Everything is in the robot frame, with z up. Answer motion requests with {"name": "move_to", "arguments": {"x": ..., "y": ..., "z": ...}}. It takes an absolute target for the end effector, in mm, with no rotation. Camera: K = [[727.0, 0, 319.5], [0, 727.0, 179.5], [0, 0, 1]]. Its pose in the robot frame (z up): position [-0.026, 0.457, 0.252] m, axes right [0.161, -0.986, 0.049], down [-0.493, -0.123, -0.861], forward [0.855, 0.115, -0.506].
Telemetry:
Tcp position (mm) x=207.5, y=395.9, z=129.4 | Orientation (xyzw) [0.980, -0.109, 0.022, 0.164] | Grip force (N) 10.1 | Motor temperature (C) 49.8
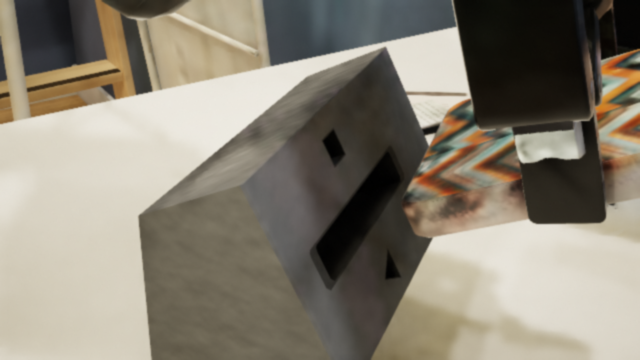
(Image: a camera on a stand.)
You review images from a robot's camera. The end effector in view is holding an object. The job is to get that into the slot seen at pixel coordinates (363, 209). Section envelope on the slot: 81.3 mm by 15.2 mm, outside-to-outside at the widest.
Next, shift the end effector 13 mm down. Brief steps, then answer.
Now at x=207.5, y=395.9, z=129.4
Move by x=0.0, y=0.0, z=-13.0
x: 207.5 + 0.0 = 207.5
y: 395.9 + 0.0 = 395.9
z: 129.4 - 13.0 = 116.4
=> {"name": "move_to", "arguments": {"x": 207.5, "y": 395.9, "z": 116.4}}
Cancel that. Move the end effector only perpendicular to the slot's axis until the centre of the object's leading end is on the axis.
{"name": "move_to", "arguments": {"x": 197.3, "y": 395.0, "z": 123.9}}
